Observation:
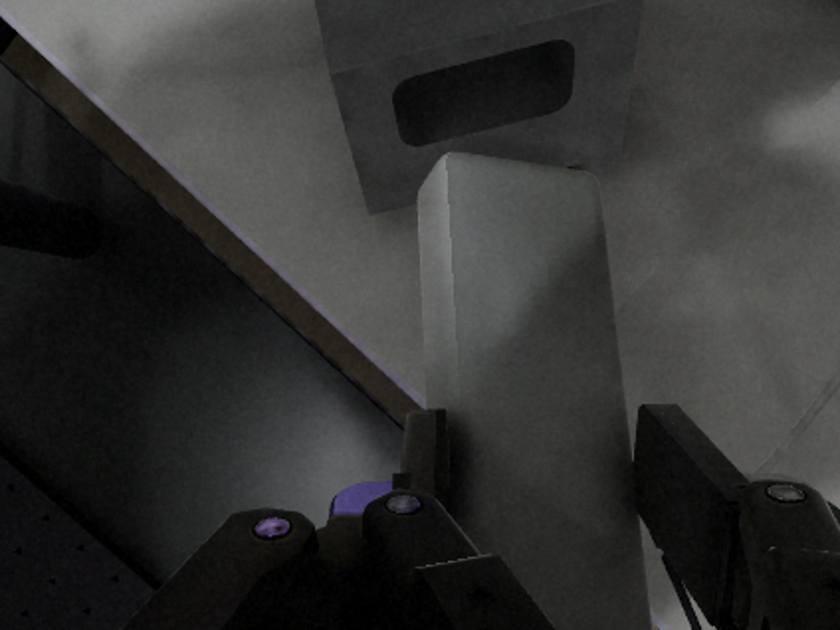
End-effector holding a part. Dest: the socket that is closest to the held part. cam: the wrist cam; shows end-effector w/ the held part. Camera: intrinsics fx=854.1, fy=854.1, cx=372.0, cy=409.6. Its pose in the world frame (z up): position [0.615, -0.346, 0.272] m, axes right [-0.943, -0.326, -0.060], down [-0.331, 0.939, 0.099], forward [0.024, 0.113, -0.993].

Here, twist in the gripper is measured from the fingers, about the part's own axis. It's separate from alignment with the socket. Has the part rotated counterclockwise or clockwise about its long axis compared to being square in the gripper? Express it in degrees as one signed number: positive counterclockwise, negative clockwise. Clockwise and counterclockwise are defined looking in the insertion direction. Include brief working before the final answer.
Across its leading end, its midline runs from [431, 165] to [579, 187]
Square in the fingers, that would run from [426, 179] to [588, 173]
So it's rolled about 18° clockwise
=> -18
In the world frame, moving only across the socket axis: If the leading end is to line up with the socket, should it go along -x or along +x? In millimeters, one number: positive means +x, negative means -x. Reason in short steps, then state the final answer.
Move right ≈ 0.2 mm, along [-0.79, -0.59, 0.14]
Move to the far side ≈ 0.4 mm, along [-0.39, 0.33, -0.86]
x: 0.2 × -0.79 + 0.4 × -0.39 = -0.3 mm
=> -0.3
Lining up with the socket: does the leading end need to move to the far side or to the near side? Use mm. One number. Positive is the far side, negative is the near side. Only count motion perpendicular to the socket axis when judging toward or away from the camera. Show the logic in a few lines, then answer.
Leading end at [507, 176], socket at [484, 96]
Gap along the axis ≈ 25.1 mm
Pushed straight in, it lands at [482, 95]
Its miss has a component of 1.2 px to the near side
Scale that way ≈ 2.92 px/mm
Offset = 1.2 / 2.92 = 0.4 mm
=> 0.4
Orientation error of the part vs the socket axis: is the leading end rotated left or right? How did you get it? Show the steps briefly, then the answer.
Leading end at [507, 176]
50 mm back along its center line: [524, 384]
If it were straight, that would be at [564, 367]
The difference has a component of 44.1 px left
At about 4.9 px/mm, that's 44.1 / 4.9 = 9.0 mm
Its back end leans asin(9.0 / 50) = 10° that way, so its leading end points right
=> right
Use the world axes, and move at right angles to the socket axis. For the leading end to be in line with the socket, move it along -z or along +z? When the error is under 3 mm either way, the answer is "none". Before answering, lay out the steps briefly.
Move right ≈ 0.2 mm, along [-0.79, -0.59, 0.14]
Move to the far side ≈ 0.4 mm, along [-0.39, 0.33, -0.86]
z: 0.2 × 0.14 + 0.4 × -0.86 = -0.3 mm
=> none
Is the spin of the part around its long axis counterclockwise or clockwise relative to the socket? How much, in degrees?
clockwise, 25°
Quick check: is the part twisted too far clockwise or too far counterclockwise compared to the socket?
clockwise
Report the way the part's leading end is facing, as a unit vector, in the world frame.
[0.35, -0.86, -0.38]
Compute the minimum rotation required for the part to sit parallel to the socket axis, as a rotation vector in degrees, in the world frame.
[8, 0, 8]
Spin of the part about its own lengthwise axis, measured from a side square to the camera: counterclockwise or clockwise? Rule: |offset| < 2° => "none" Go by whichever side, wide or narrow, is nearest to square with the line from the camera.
clockwise
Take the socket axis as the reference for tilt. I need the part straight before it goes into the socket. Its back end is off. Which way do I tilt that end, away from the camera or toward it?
Toward the camera.
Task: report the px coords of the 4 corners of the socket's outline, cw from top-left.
[388, 82], [576, 34], [571, 108], [402, 150]
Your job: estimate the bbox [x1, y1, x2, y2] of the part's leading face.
[418, 143, 598, 205]
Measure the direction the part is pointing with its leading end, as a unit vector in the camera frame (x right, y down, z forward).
[-0.03, -0.96, 0.28]
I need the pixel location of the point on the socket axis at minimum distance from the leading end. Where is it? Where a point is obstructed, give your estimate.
[508, 177]
